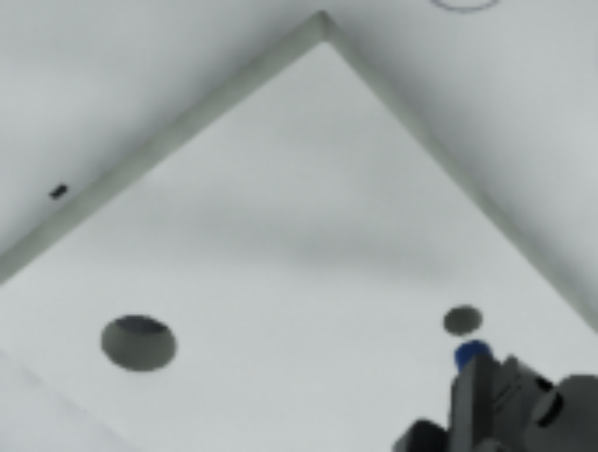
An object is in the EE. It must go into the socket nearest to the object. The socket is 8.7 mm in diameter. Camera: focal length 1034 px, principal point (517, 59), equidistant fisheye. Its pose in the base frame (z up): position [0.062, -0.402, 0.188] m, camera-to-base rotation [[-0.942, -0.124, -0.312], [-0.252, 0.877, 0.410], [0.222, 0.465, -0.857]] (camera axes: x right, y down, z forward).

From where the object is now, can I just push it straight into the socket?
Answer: No. Move the object 10 mm away from the camera. Then push it straight in.
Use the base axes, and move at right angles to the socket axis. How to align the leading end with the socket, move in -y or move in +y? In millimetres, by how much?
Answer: 9 mm +y
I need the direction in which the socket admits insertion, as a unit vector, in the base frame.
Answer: [0.00, 0.00, -1.00]
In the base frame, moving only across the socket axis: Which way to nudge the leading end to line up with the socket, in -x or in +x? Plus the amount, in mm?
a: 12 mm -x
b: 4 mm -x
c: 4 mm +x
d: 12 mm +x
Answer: b
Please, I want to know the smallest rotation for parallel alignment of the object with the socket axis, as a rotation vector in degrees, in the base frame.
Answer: [1, 0, 0]
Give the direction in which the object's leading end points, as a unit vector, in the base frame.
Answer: [0.01, -0.01, -1.00]
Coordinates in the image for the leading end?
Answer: (472, 352)
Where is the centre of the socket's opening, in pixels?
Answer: (463, 321)
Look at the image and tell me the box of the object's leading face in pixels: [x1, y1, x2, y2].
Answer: [453, 338, 491, 365]
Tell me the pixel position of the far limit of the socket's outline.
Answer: (466, 335)
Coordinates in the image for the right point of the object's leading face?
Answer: (490, 347)
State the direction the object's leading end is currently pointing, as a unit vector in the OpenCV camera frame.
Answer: [-0.23, -0.47, 0.85]
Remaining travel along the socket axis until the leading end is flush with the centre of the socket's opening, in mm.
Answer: 20 mm
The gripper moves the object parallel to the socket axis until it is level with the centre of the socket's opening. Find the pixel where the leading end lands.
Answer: (454, 289)
